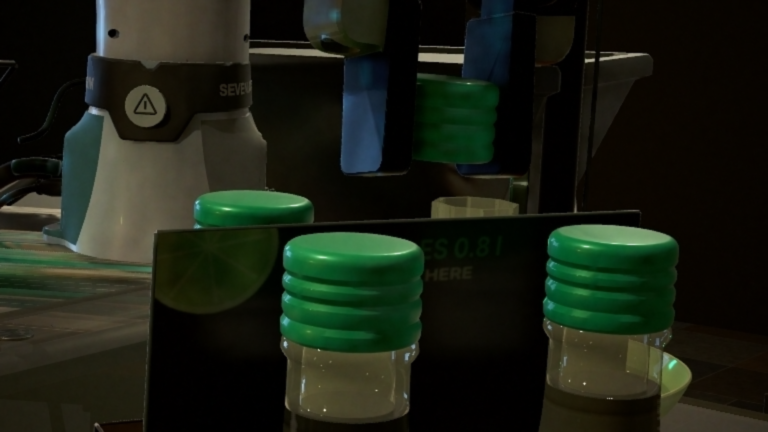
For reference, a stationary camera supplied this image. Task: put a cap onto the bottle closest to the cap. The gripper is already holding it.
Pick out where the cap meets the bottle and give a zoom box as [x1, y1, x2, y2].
[260, 0, 580, 320]
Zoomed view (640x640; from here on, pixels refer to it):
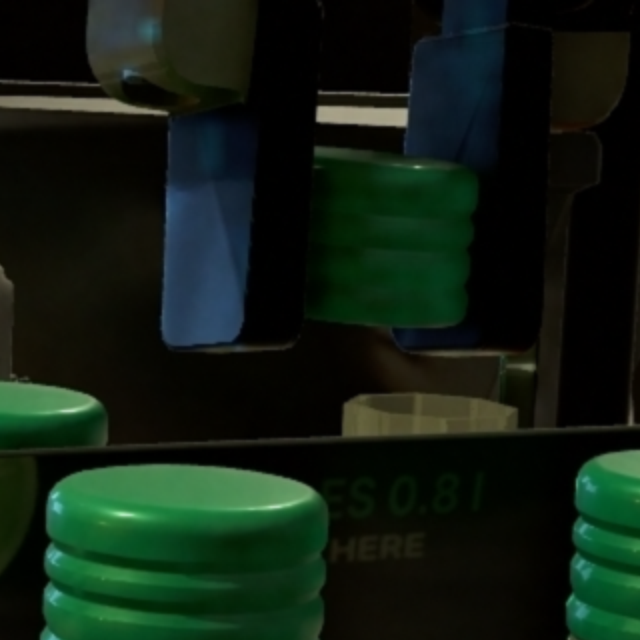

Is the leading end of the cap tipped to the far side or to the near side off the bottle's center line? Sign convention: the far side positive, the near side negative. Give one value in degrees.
-1

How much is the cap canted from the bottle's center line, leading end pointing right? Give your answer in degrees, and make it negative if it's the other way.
-3

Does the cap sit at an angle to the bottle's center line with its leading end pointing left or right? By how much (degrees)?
Left, 3°

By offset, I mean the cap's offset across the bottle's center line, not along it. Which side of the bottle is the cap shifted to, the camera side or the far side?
The camera side, 8.9 mm.
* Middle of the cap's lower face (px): (350, 312)
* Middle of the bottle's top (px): (431, 406)
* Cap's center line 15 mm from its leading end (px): (364, 179)
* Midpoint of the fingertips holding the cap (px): (346, 341)
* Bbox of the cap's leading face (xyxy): [237, 296, 464, 329]
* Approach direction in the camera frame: [-0.05, 0.99, 0.16]
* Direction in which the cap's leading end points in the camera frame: [-0.10, 0.98, 0.15]
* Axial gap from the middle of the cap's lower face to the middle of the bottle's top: 11.4 mm
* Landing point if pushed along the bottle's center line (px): (345, 412)
